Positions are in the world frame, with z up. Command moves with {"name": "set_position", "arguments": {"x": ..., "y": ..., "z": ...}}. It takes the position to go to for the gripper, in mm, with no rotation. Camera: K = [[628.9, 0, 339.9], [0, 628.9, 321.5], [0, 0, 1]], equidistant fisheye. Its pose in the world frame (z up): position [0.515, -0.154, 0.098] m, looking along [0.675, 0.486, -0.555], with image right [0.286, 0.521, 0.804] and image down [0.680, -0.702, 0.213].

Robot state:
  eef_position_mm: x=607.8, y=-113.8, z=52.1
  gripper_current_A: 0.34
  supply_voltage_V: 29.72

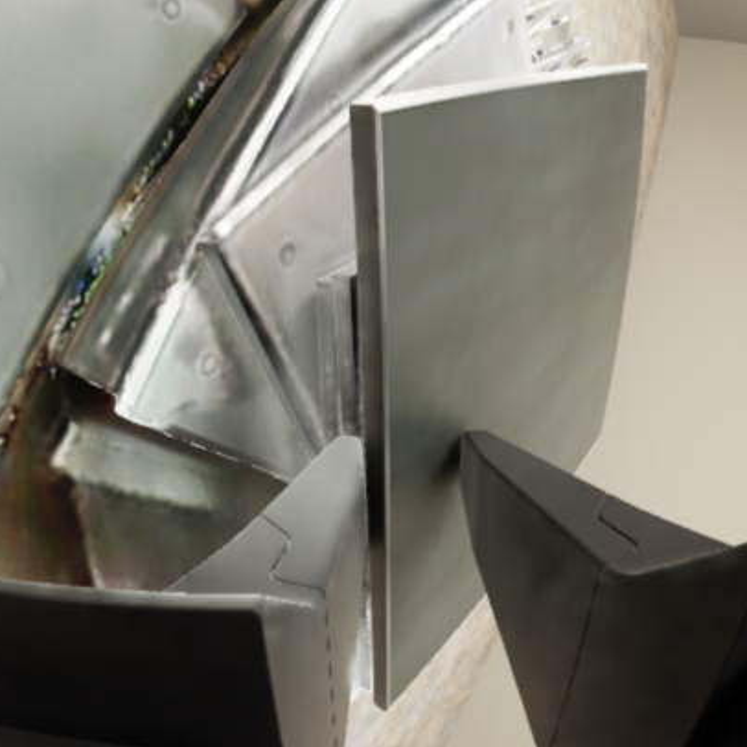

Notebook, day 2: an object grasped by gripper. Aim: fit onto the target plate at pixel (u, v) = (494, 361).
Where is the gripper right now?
x=607.8, y=-113.8, z=52.1
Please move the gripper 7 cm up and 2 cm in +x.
{"name": "set_position", "arguments": {"x": 627.8, "y": -113.8, "z": 122.1}}
